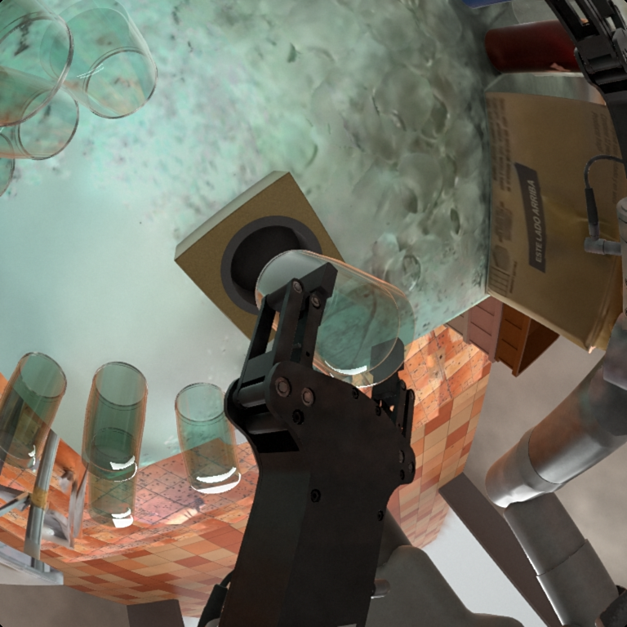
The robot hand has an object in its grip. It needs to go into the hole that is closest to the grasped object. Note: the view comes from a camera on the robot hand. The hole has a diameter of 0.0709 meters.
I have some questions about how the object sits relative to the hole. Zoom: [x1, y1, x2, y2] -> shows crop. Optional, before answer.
[180, 200, 450, 470]
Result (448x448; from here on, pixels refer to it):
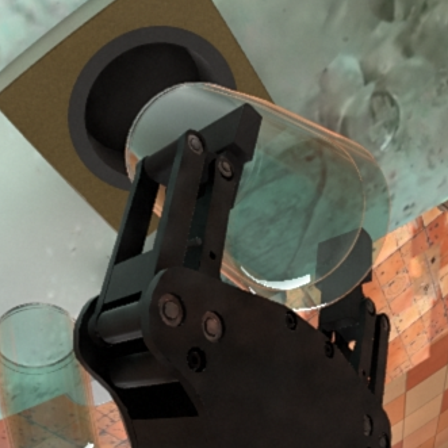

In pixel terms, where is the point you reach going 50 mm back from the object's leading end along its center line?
(235, 177)

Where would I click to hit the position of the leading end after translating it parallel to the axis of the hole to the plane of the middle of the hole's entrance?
(178, 134)

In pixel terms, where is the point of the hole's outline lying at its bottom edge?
(160, 177)

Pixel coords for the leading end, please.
(193, 151)

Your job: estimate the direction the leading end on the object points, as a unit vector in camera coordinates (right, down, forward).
[-0.37, -0.26, 0.89]

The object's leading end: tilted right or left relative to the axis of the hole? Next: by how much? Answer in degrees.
0°

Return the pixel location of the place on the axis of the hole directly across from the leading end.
(169, 129)

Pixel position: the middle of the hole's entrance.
(156, 113)

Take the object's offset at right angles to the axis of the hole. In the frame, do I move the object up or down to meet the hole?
up

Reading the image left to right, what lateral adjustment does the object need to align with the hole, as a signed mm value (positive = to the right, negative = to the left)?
-10.9 mm

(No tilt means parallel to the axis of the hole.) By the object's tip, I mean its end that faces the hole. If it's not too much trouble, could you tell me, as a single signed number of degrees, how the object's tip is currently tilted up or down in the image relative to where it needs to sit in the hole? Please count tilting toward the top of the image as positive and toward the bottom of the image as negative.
-11°

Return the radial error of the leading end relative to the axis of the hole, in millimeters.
16.7 mm
